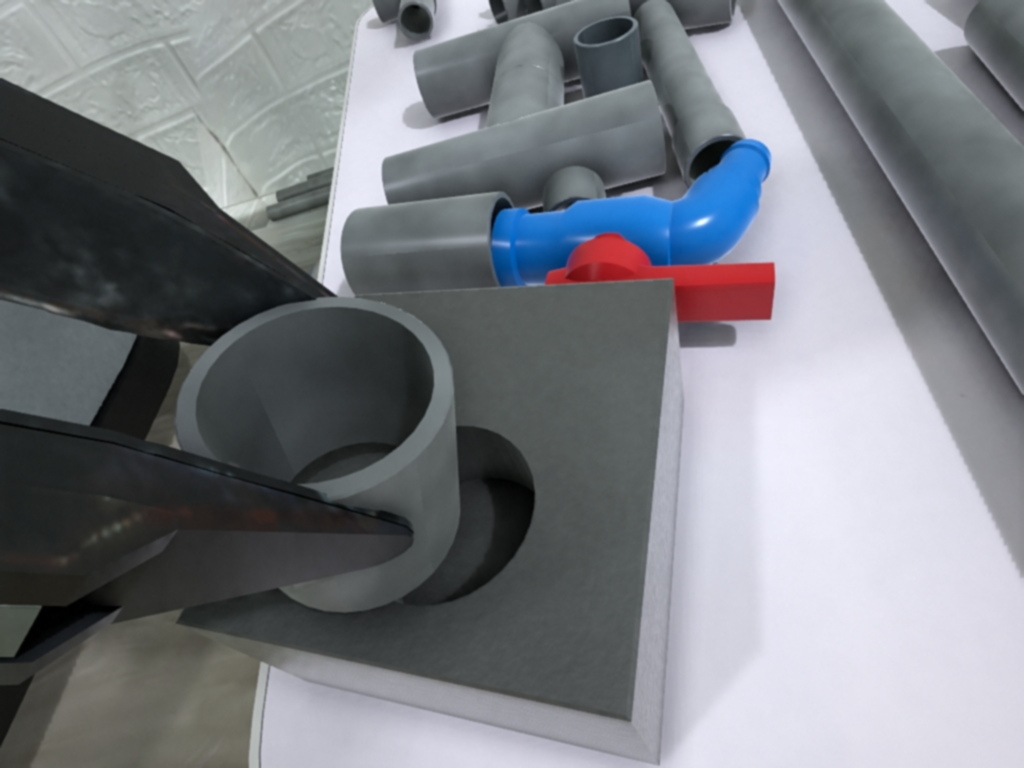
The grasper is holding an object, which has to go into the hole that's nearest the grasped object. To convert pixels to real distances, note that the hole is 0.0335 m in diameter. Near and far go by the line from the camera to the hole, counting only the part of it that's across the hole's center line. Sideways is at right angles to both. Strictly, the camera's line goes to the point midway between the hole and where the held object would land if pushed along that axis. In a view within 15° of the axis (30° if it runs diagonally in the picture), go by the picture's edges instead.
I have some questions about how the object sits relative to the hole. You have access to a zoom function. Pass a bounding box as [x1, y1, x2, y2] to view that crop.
[70, 258, 580, 768]
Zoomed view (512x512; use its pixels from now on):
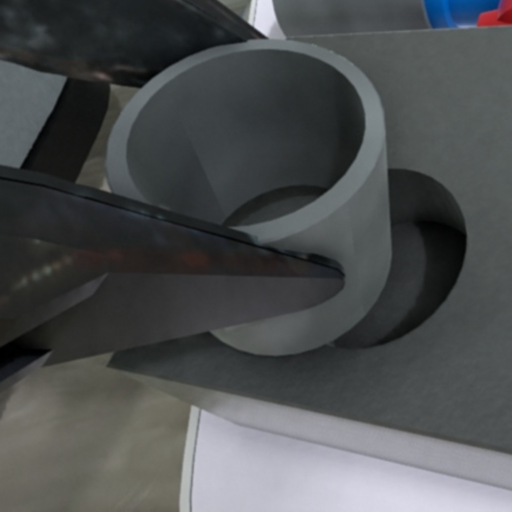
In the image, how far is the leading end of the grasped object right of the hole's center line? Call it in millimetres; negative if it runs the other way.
-10.2
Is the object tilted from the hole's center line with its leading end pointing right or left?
Left
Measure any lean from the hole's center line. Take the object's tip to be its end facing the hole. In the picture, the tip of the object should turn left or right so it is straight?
right
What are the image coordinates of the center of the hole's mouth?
(371, 249)
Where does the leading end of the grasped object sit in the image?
(292, 255)
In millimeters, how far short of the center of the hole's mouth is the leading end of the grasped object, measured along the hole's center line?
5.8 mm
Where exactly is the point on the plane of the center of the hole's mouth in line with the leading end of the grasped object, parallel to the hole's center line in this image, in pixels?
(307, 270)
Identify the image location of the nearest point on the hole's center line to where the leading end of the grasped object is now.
(359, 233)
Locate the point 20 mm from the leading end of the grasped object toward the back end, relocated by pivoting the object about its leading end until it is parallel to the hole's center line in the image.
(225, 190)
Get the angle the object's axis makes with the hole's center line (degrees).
18
